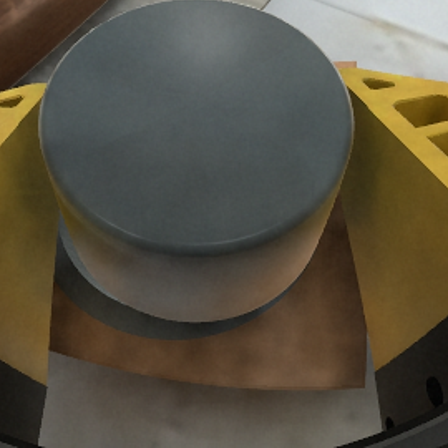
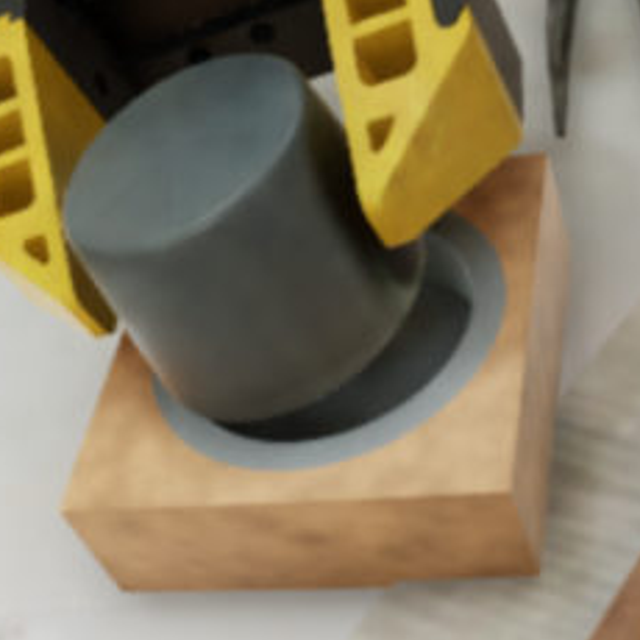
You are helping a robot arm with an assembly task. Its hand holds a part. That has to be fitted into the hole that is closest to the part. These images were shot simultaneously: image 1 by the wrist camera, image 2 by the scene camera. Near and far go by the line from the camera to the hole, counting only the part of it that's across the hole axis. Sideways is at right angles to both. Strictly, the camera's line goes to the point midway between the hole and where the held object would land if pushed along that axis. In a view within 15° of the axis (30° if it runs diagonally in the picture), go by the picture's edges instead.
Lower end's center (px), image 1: x=195, y=200
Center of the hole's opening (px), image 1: x=173, y=196
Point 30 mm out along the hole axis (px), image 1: x=145, y=143
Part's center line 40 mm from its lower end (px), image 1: x=196, y=111
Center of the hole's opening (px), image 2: x=323, y=321
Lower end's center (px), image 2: x=287, y=299
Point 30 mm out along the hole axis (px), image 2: x=273, y=209
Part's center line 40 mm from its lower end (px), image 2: x=186, y=159
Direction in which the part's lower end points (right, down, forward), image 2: [0.35, 0.60, 0.72]
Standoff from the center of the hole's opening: 4.7 mm
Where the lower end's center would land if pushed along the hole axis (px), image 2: x=295, y=315
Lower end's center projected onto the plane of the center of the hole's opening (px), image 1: x=198, y=207
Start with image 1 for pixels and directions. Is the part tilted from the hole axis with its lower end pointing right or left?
Left
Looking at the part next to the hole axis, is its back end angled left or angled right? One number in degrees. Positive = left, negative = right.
-9
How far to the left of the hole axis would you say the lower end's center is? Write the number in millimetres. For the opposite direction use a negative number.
-4.3
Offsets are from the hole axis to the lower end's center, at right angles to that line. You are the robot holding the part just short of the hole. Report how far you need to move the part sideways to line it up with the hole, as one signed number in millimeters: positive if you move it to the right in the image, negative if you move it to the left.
-4.3 mm
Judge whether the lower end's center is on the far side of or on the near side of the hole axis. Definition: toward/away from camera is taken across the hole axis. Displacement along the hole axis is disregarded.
Near side
